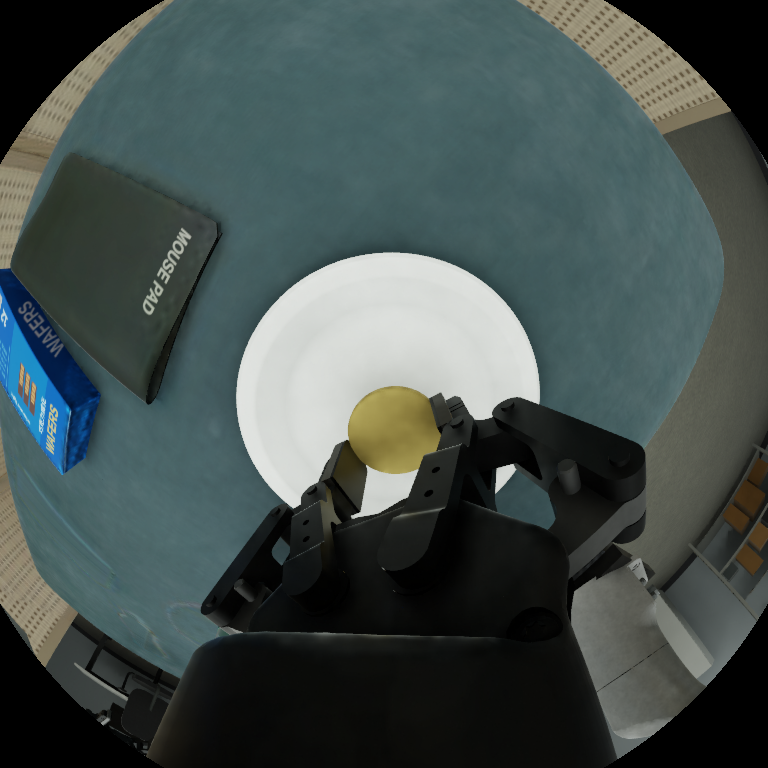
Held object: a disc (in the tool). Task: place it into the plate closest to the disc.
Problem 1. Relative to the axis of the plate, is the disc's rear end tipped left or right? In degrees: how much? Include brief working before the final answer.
Leading end at x=395, y=429
10 mm back along its center line: x=395, y=438
If it were straight, that would be at x=397, y=438
The difference has a component of 2.0 px left
At about 2.03 px/mm, that's 2.0 / 2.03 = 1.0 mm
Its rear end leans asin(1.0 / 10) = 6° that way, so its leading end points right
Answer: Left, 6°
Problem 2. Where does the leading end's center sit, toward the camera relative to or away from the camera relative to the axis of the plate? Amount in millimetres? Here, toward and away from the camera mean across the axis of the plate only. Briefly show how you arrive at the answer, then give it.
Leading end at x=395, y=429, plate at x=394, y=422
Gap along the axis ≈ 28.3 mm
Pushed straight in, it lands at x=391, y=410
Its miss has a component of 12.7 px toward the camera
Scale that way ≈ 1.5 px/mm
Offset = 12.7 / 1.5 = 8.5 mm
Answer: Toward, 8.5 mm
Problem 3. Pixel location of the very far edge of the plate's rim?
x=414, y=525
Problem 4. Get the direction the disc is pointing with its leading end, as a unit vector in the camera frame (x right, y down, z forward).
[0.05, -0.30, 0.95]
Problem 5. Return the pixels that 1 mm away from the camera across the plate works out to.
1.5
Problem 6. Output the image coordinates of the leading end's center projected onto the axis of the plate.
x=398, y=443
